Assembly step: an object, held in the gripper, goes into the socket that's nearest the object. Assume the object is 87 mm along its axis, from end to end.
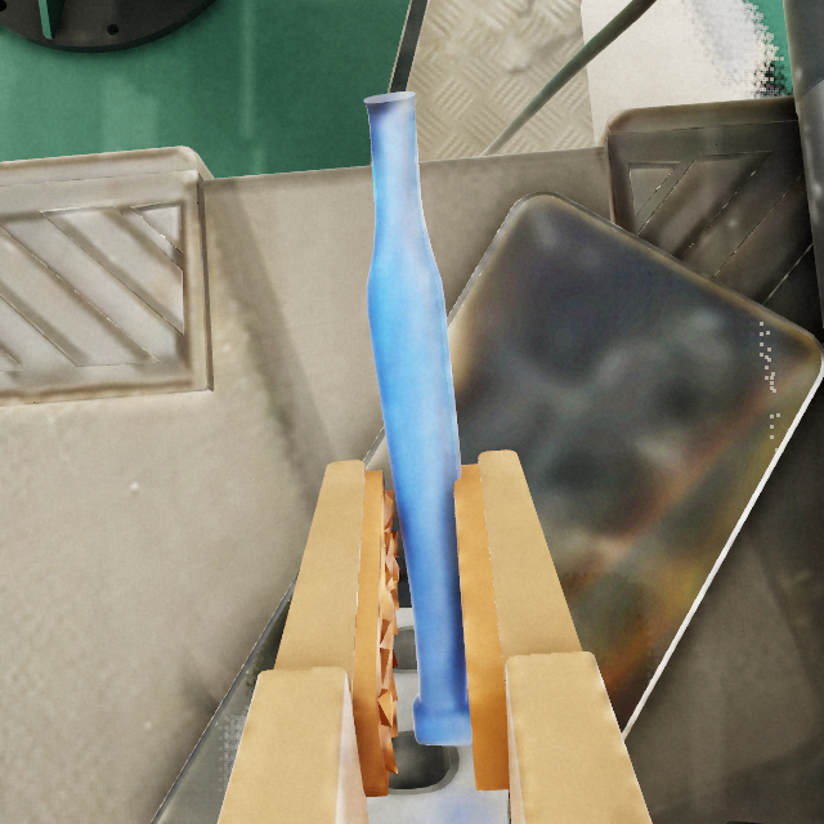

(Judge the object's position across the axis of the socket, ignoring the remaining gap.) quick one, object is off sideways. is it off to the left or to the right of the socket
to the right
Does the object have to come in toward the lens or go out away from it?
out
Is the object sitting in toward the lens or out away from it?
in
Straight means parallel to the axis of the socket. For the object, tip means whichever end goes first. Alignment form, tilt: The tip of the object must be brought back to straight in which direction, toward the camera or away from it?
The tip must be brought back 5° toward the camera.
